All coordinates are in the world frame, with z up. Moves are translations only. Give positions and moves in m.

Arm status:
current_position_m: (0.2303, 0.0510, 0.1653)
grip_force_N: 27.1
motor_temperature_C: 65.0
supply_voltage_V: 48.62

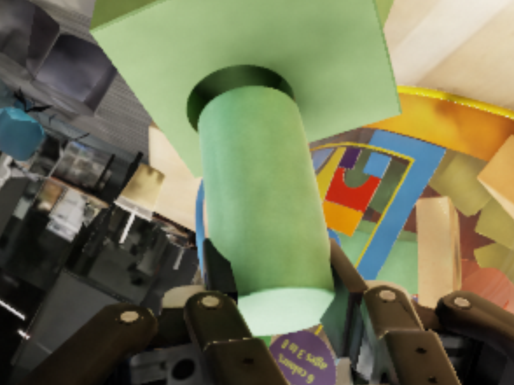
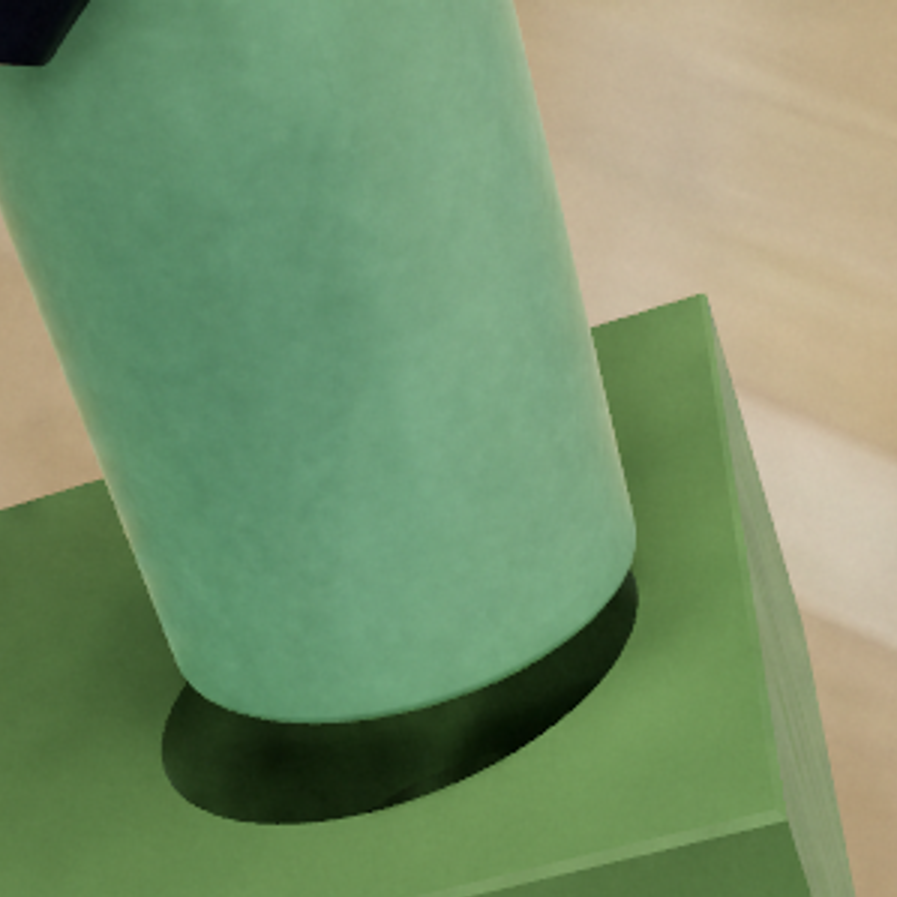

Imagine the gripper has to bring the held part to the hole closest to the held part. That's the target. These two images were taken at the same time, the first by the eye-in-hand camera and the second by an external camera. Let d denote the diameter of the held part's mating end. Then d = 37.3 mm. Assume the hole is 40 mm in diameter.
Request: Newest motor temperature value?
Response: 65.0 C
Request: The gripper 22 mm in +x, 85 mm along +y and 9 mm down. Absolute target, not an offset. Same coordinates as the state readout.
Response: (0.2523, 0.1360, 0.1563)
